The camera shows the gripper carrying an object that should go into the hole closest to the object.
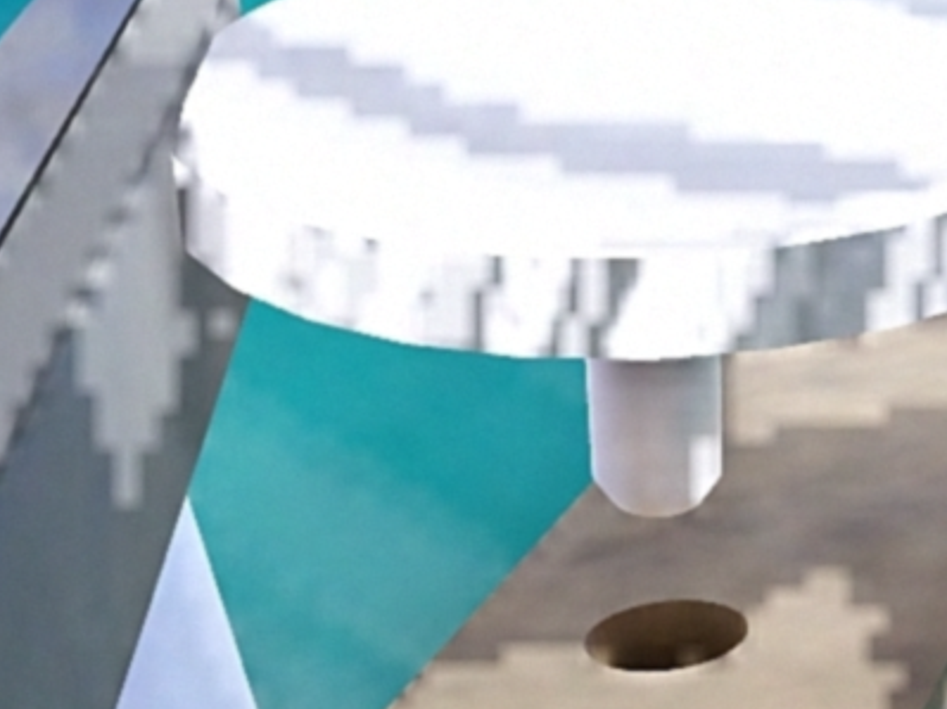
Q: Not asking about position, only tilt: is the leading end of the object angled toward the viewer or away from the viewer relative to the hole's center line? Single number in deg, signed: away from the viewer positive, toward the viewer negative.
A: 6.6
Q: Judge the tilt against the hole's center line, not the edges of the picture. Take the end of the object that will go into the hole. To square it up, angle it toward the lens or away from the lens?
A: Toward the lens
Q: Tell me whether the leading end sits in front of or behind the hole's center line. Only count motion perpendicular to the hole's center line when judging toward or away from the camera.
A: Behind
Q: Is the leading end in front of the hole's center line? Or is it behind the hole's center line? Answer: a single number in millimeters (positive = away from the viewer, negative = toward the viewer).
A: 1.8
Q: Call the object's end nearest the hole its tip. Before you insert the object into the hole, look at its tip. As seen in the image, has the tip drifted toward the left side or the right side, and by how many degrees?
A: The left side, 4.7 degrees
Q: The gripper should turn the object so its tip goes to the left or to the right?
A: So the tip goes to the right.
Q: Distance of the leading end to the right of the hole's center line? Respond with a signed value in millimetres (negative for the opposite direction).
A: 0.4
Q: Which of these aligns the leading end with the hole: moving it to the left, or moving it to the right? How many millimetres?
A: Left, 0.4 mm
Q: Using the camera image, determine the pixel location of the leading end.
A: [657, 495]
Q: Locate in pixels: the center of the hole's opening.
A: [665, 635]
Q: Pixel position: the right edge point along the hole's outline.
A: [748, 624]
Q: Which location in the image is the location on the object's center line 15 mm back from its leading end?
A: [643, 99]
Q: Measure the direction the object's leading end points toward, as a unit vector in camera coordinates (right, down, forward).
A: [0.06, 0.91, 0.40]
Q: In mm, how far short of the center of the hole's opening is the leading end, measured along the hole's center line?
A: 4.6 mm
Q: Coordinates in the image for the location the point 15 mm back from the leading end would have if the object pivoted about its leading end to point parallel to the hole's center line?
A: [604, 89]
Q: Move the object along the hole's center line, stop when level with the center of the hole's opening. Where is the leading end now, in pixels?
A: [673, 612]
